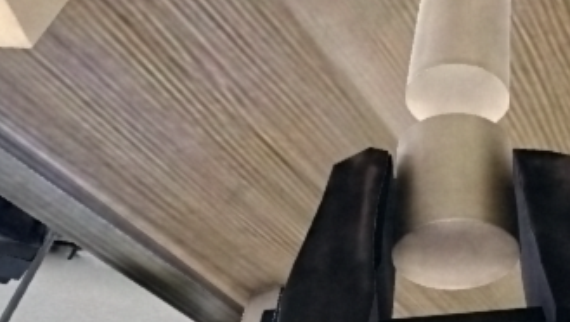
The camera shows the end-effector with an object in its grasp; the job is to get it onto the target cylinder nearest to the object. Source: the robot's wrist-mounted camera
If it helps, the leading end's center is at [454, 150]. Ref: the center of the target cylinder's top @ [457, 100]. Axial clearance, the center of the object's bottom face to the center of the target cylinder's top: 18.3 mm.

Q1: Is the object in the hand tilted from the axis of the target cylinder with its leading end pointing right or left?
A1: left
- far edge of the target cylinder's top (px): [455, 132]
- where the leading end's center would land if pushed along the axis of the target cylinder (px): [459, 95]
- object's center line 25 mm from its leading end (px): [456, 240]
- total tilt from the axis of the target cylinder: 5°
